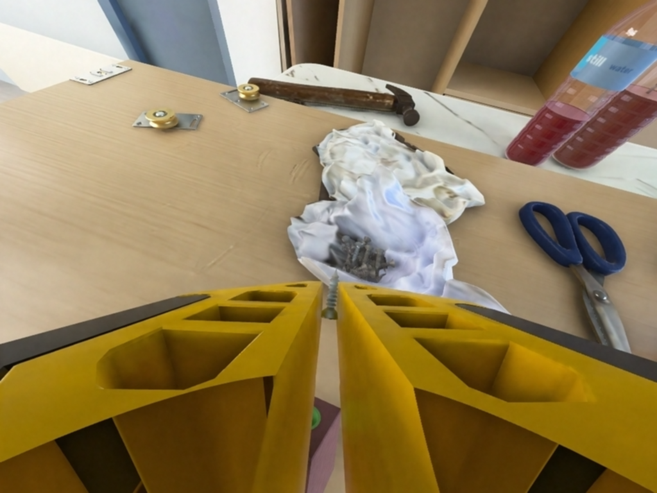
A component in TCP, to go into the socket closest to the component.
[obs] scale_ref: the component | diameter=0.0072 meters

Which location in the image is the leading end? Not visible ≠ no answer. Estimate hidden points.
(329, 318)
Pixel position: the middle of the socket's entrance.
(301, 415)
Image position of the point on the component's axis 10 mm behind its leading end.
(333, 287)
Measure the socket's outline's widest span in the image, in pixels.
33
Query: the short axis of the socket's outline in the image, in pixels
24
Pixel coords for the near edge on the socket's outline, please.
(299, 428)
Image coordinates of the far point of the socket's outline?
(303, 404)
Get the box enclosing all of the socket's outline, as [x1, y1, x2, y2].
[285, 403, 317, 428]
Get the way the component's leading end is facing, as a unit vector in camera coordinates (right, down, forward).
[-0.15, 0.99, -0.08]
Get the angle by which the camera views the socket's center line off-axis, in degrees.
55
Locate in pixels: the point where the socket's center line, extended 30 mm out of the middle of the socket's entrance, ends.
(315, 323)
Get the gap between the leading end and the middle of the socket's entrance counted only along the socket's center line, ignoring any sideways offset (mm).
33
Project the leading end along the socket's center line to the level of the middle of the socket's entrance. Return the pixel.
(313, 423)
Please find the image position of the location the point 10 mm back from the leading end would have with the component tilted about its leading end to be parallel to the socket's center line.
(333, 287)
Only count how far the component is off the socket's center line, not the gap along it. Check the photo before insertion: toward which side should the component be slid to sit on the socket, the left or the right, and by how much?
The left, 4 mm
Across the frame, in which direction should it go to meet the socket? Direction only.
left
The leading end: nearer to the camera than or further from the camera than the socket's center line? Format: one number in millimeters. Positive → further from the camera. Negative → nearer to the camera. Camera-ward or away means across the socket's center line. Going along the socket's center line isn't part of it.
-3
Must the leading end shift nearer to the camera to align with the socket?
No
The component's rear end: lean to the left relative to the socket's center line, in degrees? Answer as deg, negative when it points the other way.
0
